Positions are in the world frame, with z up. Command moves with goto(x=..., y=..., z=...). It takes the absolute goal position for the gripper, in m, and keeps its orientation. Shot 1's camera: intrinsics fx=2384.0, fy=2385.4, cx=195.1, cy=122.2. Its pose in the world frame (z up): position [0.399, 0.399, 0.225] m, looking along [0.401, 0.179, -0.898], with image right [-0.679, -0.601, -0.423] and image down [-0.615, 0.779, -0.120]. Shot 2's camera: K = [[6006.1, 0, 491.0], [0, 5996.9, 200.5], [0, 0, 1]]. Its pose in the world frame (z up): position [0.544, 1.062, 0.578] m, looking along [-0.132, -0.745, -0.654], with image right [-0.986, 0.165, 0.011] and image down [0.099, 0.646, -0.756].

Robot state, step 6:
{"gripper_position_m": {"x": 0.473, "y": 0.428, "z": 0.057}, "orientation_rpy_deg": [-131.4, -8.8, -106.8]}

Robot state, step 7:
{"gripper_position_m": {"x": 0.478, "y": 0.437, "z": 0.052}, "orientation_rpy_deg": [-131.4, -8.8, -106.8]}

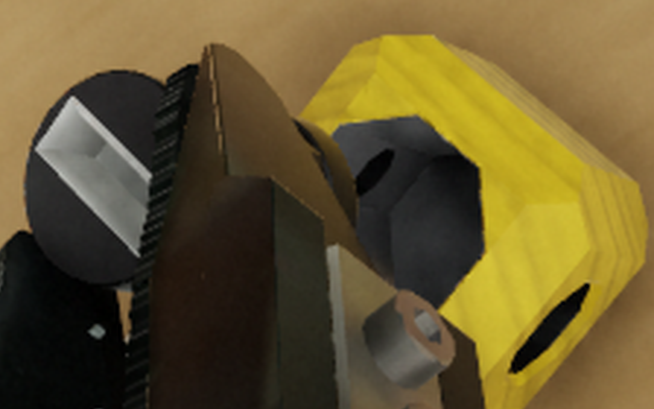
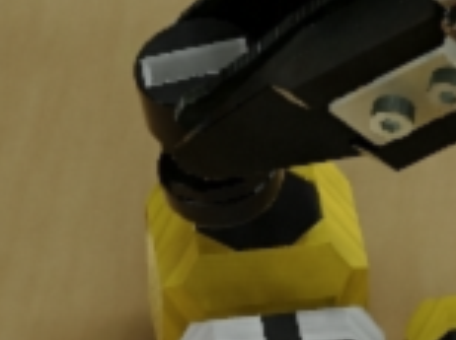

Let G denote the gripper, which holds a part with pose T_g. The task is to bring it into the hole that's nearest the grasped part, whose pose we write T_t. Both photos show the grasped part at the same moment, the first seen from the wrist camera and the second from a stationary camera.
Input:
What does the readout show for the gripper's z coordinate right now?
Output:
0.052 m
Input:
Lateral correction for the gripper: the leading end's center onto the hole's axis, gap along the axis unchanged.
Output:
goto(x=0.473, y=0.433, z=0.052)
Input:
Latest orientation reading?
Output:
[-131.4, -8.8, -106.8]
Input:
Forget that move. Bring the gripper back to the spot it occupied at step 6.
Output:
goto(x=0.473, y=0.428, z=0.057)
